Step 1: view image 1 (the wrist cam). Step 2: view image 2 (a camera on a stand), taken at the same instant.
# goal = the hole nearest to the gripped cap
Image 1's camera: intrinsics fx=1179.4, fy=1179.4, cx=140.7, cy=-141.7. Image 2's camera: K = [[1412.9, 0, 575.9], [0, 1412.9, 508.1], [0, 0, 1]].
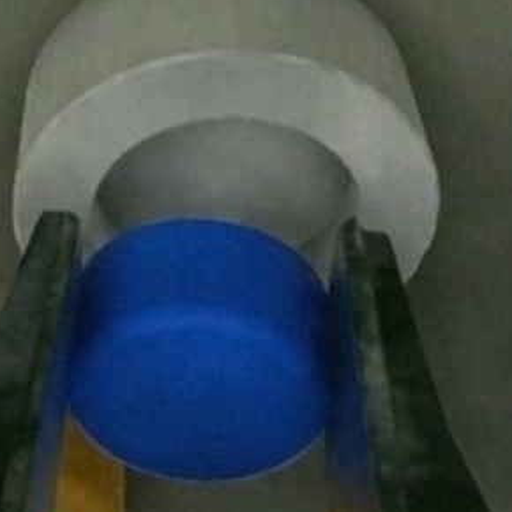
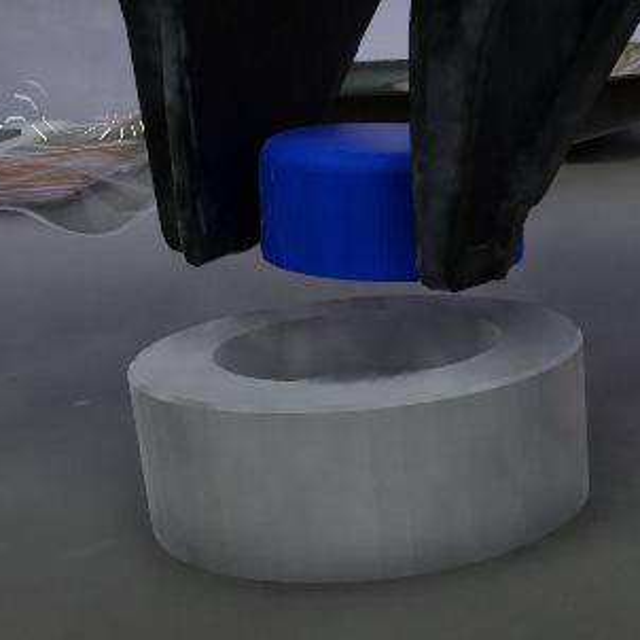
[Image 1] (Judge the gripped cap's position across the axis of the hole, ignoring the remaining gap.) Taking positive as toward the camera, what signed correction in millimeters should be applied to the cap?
+3.6 mm

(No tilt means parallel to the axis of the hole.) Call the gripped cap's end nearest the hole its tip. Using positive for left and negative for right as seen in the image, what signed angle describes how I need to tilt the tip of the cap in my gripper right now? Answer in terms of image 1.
4°

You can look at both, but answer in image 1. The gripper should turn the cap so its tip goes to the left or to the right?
So the tip goes to the left.

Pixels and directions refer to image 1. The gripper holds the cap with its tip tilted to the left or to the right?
The tip is tilted to the right.

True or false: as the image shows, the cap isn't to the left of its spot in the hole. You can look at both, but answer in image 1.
False

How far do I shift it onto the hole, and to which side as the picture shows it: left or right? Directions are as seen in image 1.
3.9 mm to the right
